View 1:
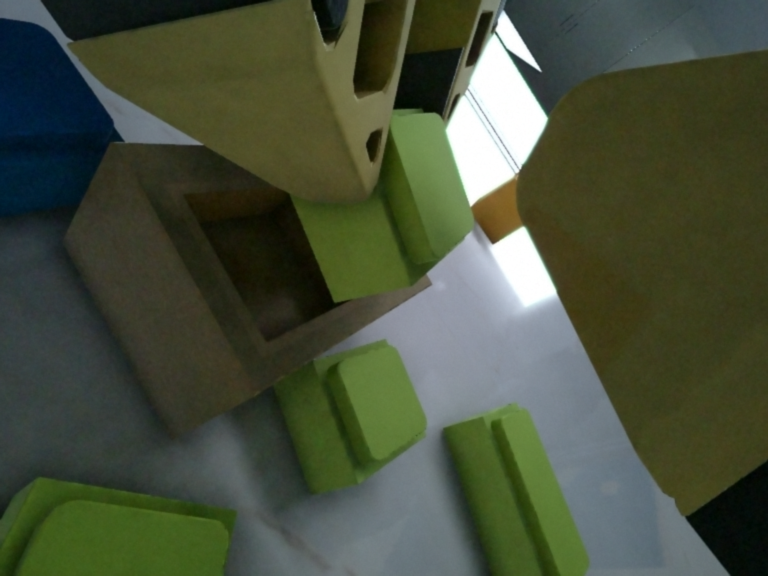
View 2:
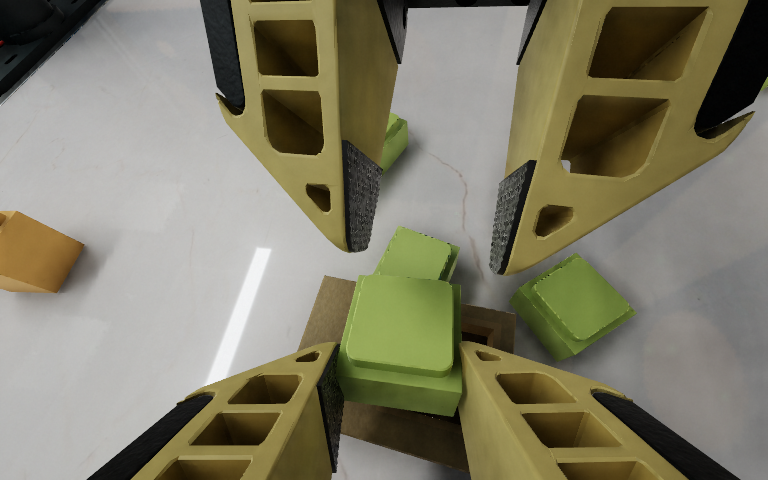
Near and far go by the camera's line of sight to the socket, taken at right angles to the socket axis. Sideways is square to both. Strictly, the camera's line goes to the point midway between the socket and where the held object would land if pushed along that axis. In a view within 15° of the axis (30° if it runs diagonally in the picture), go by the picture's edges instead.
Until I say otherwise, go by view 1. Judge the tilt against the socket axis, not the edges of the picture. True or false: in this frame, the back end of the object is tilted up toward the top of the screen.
False
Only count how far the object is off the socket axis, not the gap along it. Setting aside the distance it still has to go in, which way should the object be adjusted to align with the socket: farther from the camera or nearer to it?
Nearer
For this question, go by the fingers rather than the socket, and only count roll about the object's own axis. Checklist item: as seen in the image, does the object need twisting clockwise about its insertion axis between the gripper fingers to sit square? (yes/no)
No
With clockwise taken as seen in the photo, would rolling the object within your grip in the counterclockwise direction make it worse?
No
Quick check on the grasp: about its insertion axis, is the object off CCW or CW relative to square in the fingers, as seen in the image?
CW
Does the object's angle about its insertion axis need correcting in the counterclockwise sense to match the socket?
No.
